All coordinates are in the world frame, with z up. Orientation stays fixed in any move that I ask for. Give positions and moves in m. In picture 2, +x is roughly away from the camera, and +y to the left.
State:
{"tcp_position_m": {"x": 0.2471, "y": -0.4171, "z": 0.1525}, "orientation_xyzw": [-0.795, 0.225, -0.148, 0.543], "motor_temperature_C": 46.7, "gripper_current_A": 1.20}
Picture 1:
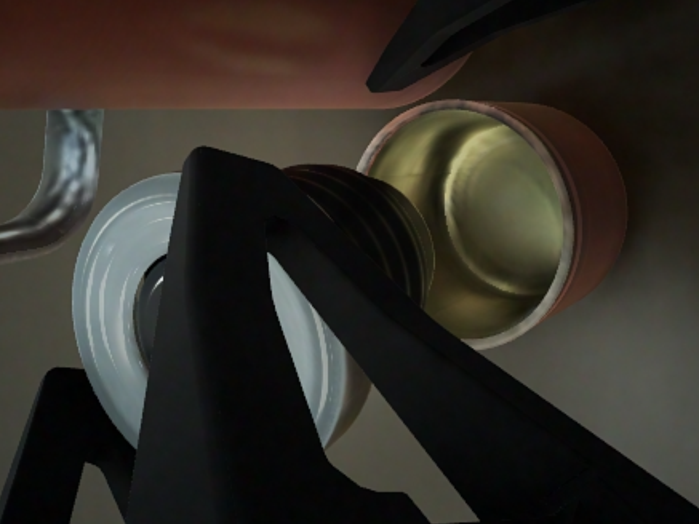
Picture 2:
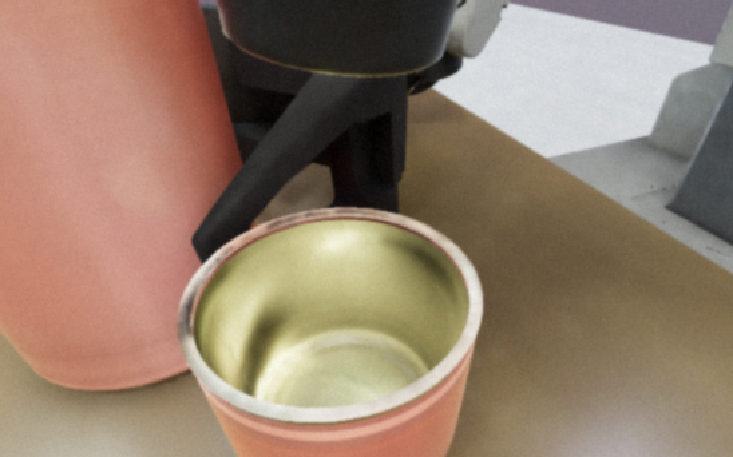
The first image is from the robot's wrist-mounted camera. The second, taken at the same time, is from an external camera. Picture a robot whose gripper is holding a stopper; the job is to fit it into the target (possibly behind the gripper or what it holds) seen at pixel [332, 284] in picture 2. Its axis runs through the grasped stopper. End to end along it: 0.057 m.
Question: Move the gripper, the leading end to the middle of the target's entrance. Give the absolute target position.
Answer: {"x": 0.2450, "y": -0.4123, "z": 0.1057}
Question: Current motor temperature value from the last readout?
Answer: 46.7 C
